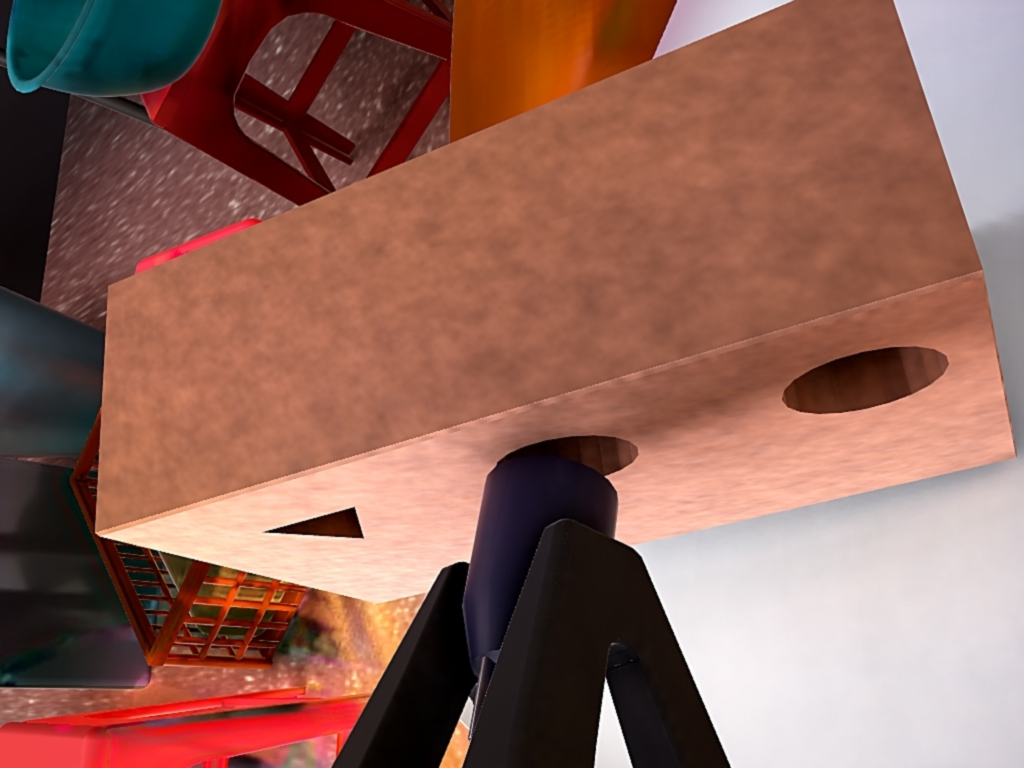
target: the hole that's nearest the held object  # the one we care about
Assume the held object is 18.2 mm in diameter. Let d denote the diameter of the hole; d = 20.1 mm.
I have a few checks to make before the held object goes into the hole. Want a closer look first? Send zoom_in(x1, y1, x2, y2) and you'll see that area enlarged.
zoom_in(430, 350, 740, 660)
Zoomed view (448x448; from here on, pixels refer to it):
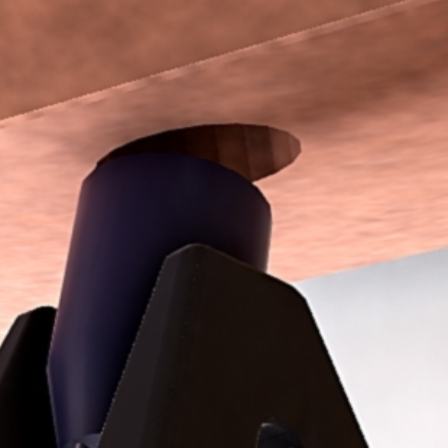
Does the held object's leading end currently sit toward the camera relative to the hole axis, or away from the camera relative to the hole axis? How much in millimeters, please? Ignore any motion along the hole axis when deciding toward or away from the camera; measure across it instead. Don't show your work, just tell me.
Toward, 2.4 mm
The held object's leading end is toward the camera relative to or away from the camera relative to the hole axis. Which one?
Toward
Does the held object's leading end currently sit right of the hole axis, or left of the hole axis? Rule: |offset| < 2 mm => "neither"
Left
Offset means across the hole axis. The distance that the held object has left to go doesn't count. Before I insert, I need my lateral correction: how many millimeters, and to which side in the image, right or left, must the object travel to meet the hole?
2.8 mm, right
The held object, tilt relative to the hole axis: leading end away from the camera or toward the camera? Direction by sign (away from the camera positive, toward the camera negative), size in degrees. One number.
17
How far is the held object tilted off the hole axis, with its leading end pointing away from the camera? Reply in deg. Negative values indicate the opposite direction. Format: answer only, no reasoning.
17
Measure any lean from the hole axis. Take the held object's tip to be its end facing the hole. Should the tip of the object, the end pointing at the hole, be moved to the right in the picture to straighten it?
No
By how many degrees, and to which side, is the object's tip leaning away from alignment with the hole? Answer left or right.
13 degrees, right
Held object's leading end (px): (174, 209)
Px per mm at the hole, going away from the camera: 3.4
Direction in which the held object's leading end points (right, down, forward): [0.15, -0.77, 0.63]
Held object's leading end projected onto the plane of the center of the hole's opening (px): (168, 157)
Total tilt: 21°
